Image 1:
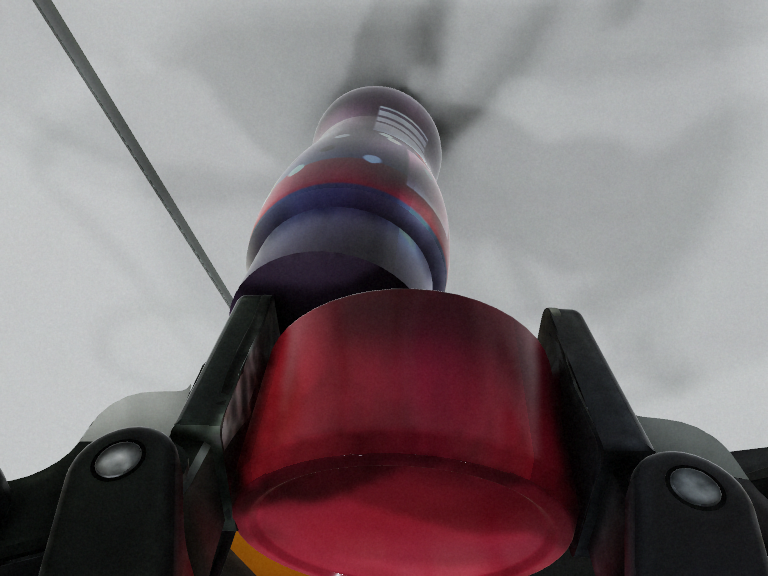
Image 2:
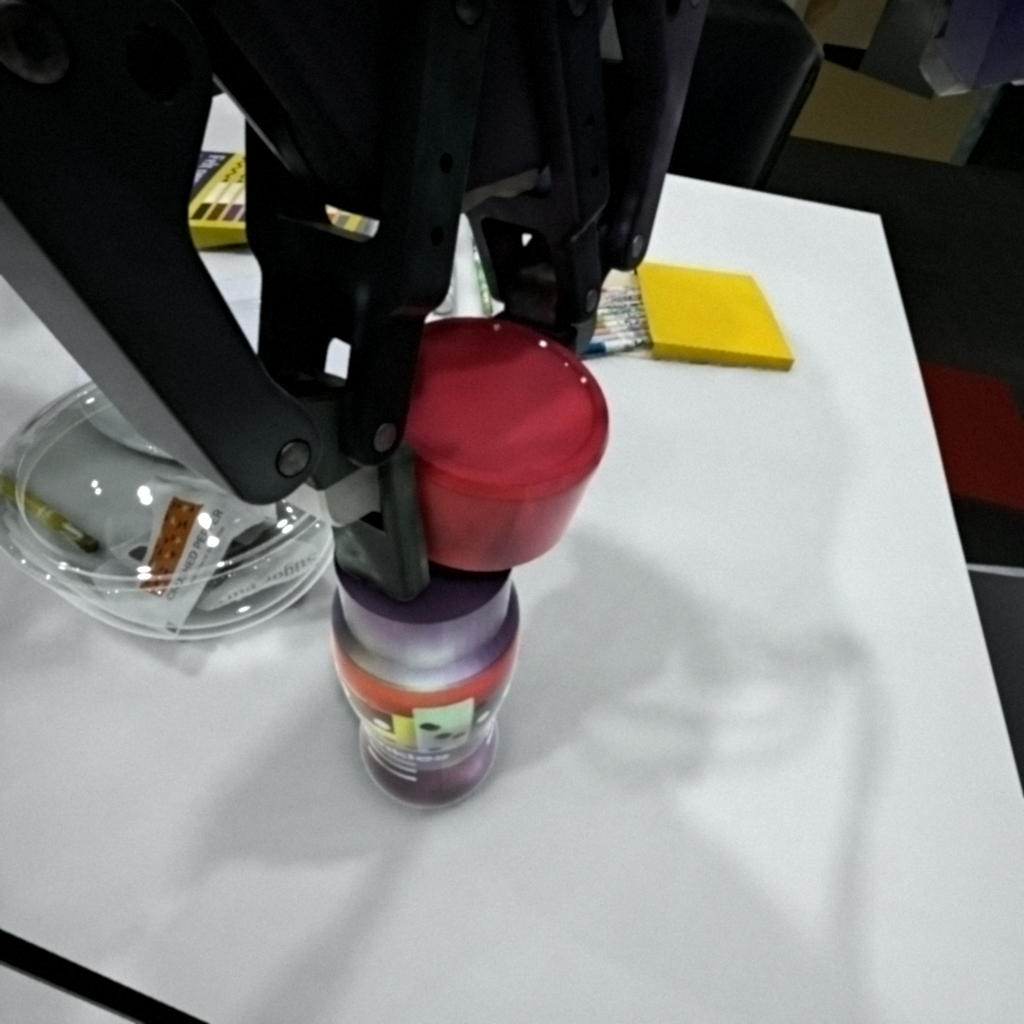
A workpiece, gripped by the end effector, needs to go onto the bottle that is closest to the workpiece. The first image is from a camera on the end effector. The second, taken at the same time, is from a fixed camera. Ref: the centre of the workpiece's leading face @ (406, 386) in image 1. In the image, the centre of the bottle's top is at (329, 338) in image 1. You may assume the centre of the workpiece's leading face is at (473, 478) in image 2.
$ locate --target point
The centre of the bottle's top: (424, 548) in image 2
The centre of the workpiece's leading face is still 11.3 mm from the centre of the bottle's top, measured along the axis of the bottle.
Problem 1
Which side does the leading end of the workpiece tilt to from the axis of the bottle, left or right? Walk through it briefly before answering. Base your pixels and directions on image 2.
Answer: Leading end at (473, 478)
20 mm back along its center line: (487, 416)
If it were straight, that would be at (476, 409)
The difference has a component of 11.1 px right
At about 4.73 px/mm, that's 11.1 / 4.73 = 2.3 mm
Its back end leans asin(2.3 / 20) = 7° that way, so its leading end points left
Answer: Left

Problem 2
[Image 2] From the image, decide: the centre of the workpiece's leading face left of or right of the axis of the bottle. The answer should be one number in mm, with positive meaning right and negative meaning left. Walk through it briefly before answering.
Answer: Leading end at (473, 478), bottle at (424, 548)
Gap along the axis ≈ 11.3 mm
Pushed straight on, it lands at (471, 511)
Its miss has a component of 46.2 px right
Scale that way ≈ 4.18 px/mm
Offset = 46.2 / 4.18 = 11.1 mm
Answer: 11.1

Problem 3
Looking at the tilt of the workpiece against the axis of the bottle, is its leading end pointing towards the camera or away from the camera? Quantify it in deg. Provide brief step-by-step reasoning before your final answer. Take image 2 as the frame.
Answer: If it were straight, the workpiece would be seen about 47° from end-on
It's seen about 42° from end-on
Its back end leans 47 - 42 = 5° towards the camera, so its leading end points away from the camera
Answer: Away, 5°

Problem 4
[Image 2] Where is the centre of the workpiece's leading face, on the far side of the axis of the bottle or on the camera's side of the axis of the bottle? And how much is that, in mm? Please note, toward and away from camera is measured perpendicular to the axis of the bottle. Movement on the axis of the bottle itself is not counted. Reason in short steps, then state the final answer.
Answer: Image 2: leading end at (473, 478), bottle at (424, 548)
Image 1: leading end at (406, 386), bottle at (329, 338)
Let g be the gap along the axis, d the offset away from image 2's camera, and s the offset to the right in image 2
s ≈ 11.1 mm
In image 2 it looks 16.0 mm out along the axis: 0.65 g + 0.76 d - 0.04 s = 16.0
In image 1 it looks 5.1 mm out along the axis: 0.67 g - 0.6 d + 0.43 s = 5.1
Solving: g = 11.2 mm, d = 12.0 mm
Answer: Far side, 12.0 mm

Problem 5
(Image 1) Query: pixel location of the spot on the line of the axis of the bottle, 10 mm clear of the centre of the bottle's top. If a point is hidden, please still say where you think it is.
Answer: (320, 373)

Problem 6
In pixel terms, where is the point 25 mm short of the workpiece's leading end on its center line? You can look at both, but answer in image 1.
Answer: (398, 523)

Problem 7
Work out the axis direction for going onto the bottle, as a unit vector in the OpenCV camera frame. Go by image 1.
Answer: [0.08, -0.57, 0.81]

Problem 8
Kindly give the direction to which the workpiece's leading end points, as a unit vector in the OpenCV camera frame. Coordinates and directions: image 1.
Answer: [0.08, -0.69, 0.72]

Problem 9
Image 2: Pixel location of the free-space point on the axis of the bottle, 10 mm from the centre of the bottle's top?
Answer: (424, 518)

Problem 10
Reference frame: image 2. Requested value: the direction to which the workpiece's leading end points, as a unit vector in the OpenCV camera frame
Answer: [-0.20, 0.62, 0.76]

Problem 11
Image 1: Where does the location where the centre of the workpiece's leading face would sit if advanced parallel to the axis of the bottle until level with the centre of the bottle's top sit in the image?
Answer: (408, 346)

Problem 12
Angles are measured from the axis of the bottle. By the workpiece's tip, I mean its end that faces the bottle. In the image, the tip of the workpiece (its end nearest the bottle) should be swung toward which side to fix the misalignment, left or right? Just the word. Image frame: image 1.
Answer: right
